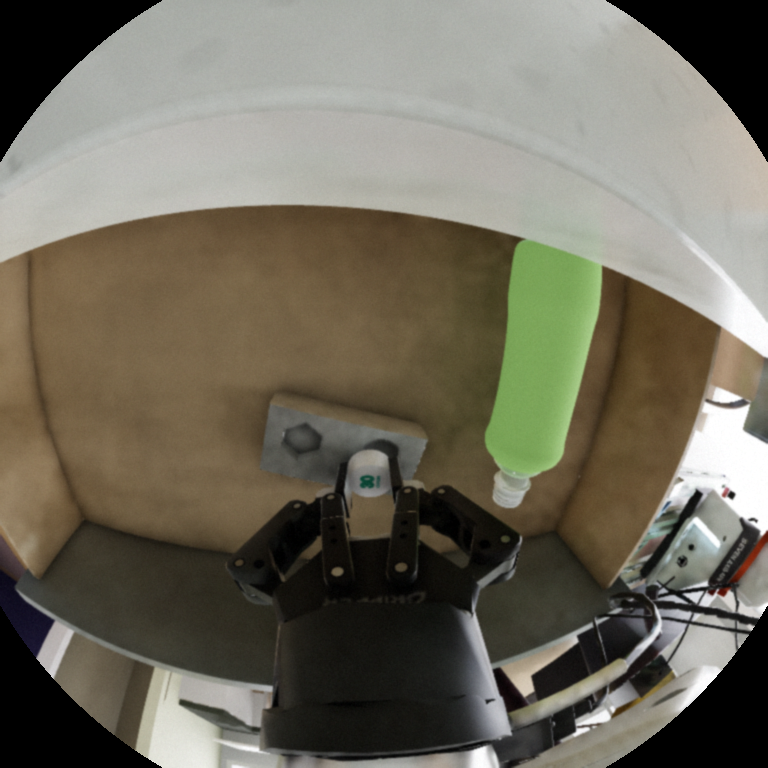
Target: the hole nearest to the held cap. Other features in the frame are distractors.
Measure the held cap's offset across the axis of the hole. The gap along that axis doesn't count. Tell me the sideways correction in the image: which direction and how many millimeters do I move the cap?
Right, 7.8 mm
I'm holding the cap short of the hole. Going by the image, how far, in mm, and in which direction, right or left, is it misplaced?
7.8 mm, left
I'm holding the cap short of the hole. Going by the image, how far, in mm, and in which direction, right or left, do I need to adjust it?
7.8 mm, right
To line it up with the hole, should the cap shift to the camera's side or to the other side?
the camera's side
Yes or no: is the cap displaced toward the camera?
No
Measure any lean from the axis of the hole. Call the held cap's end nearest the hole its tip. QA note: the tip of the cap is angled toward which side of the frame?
Right
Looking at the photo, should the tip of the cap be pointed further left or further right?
It should be pointed further left.
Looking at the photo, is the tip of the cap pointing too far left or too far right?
It's pointing too far right.
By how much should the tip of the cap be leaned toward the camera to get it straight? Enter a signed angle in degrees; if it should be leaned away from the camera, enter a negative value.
-5.6°
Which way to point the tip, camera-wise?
Away from the camera.
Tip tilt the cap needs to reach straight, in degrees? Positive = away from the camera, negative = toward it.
+5.6°
